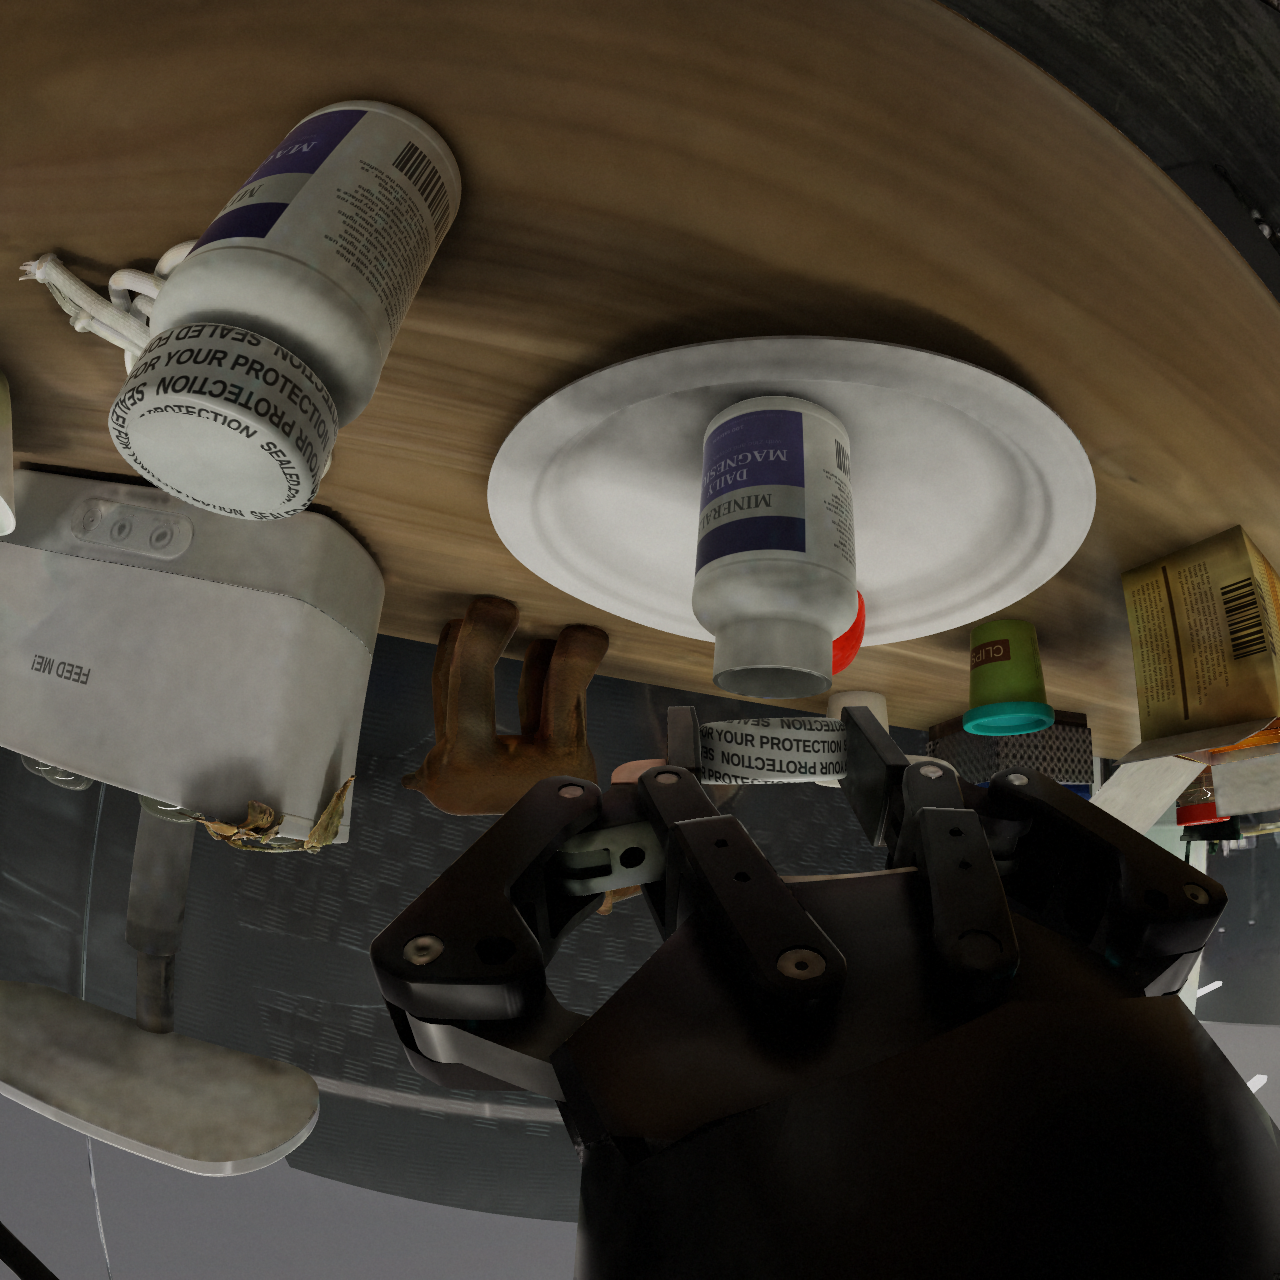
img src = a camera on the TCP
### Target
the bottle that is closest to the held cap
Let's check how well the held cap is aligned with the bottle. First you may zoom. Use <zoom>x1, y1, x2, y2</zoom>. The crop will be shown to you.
<zoom>700, 600, 900, 800</zoom>
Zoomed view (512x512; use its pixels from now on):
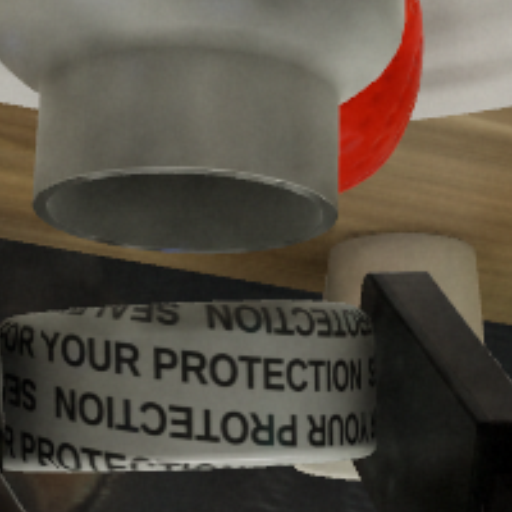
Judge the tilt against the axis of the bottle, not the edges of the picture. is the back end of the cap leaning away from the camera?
yes
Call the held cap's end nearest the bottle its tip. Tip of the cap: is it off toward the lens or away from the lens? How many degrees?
Toward the lens, 9°
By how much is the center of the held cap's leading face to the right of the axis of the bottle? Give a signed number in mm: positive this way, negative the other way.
0.0
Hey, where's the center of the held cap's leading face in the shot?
(179, 314)
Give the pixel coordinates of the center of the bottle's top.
(184, 215)
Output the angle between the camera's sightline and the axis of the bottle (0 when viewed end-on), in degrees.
74
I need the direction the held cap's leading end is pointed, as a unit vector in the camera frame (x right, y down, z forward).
[-0.01, -0.98, 0.20]
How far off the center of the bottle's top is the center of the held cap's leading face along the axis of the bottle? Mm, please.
10.6 mm
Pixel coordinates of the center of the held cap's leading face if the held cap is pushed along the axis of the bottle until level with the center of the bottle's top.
(184, 215)
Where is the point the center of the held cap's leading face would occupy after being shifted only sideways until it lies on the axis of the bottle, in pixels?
(179, 315)
